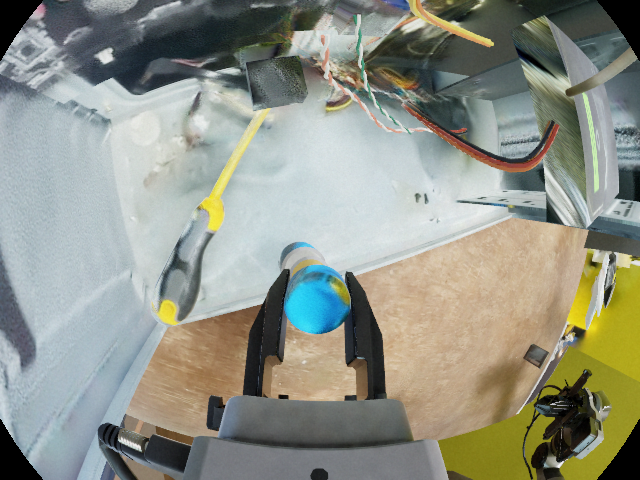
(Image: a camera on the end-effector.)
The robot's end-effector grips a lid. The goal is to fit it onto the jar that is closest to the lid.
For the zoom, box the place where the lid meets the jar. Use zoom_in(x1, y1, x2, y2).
zoom_in(250, 240, 350, 340)
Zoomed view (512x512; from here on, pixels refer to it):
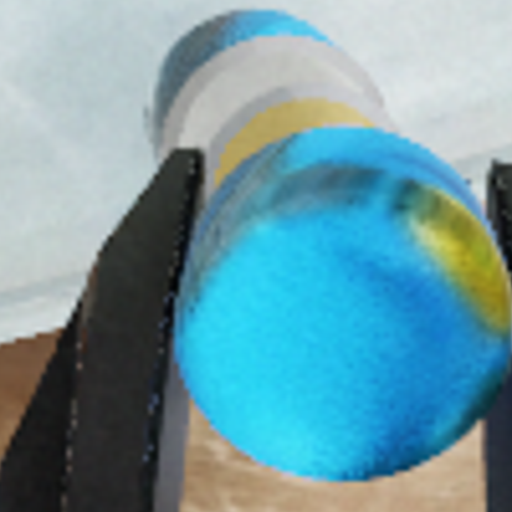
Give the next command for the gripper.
Tilt the lid's back end 14° right, pivoting on its leading end. Move the lid 3 mm toward the top of the picture. Then slide it straight on.
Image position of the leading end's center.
(343,271)
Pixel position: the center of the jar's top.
(306,189)
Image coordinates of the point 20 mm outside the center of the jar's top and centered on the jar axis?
(348,246)
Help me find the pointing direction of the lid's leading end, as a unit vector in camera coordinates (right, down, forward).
[-0.03, -0.17, 0.98]
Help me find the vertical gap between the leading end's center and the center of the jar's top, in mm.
20
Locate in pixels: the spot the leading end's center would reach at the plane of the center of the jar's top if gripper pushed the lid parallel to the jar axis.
(302,212)
